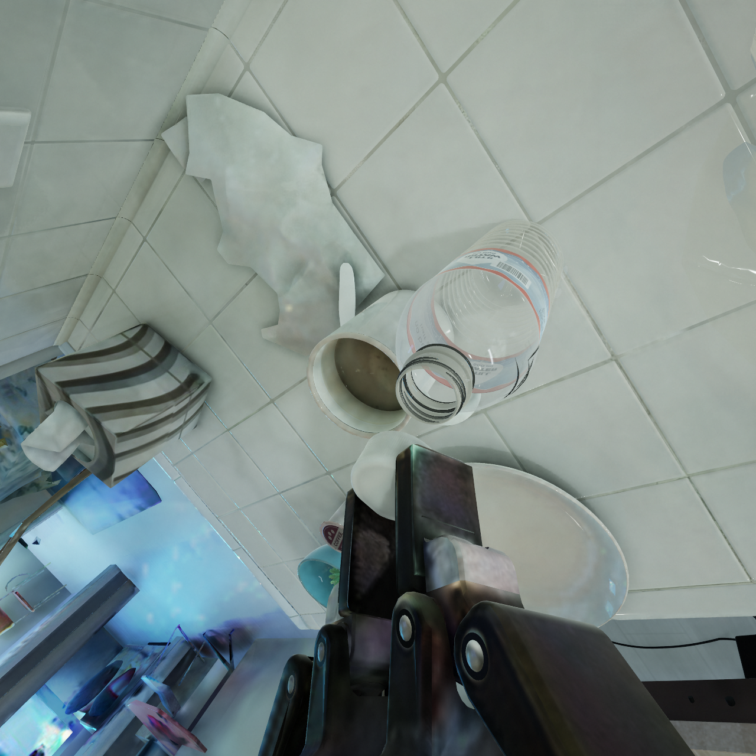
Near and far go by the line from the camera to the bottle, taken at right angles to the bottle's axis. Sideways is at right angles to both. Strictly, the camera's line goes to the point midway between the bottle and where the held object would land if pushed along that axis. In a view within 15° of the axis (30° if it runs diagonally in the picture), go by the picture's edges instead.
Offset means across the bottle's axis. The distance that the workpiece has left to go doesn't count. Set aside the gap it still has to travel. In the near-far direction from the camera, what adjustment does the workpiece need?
Move it nearer the camera.

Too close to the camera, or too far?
Too far.

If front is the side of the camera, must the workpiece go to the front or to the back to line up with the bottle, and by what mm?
To the front, 7.3 mm.

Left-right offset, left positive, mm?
-5.6 mm

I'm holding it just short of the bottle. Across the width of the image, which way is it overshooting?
To the right.

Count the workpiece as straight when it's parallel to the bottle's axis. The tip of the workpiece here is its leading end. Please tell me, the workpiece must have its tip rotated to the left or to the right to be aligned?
To the right.

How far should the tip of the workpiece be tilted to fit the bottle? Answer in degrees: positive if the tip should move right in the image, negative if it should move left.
+3.2°
